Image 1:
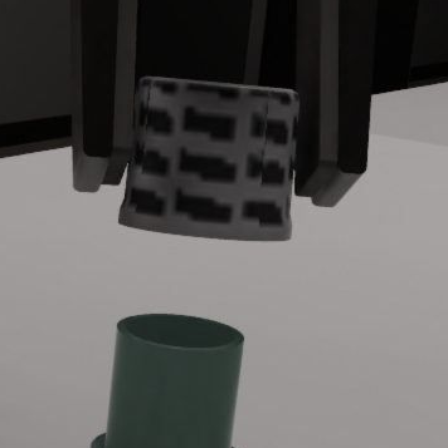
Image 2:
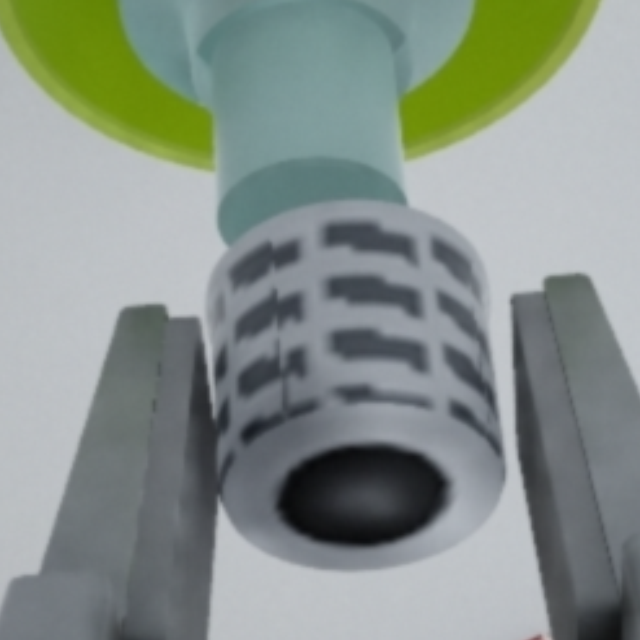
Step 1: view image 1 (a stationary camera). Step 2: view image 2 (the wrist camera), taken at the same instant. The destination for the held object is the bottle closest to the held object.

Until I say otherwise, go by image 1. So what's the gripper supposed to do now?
Swing the held object's back end 7 degrees to the near side, pivoting on its leading end. Shift the held object 2.1 mm left and 6.6 mm to the near side. Then slide it straight on.
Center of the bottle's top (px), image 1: (180, 331)
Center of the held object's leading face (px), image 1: (204, 230)
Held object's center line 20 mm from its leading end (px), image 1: (216, 103)
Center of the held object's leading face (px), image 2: (347, 300)
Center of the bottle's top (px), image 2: (313, 218)
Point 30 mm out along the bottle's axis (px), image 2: (328, 471)
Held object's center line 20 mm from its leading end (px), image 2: (360, 468)
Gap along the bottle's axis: 15.0 mm
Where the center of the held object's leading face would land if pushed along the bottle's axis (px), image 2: (338, 178)
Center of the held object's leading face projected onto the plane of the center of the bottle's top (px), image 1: (195, 321)
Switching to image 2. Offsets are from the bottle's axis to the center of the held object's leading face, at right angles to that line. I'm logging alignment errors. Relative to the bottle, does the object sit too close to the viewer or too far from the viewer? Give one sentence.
It sits too close to the viewer.
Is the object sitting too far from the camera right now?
No
